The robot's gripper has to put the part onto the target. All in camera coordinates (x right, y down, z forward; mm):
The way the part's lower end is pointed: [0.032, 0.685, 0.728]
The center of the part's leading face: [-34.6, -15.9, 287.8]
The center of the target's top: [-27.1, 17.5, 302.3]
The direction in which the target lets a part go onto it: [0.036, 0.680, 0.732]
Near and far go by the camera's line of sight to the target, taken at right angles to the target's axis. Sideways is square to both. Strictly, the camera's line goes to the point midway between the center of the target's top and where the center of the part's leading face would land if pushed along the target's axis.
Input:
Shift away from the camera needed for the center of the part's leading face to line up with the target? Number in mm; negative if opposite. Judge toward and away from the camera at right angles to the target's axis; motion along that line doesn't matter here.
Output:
-15.6
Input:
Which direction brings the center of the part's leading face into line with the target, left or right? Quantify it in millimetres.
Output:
right, 3.5 mm
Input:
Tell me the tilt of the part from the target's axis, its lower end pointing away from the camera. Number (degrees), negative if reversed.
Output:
0
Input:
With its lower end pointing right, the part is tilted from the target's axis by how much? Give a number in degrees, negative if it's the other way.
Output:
0
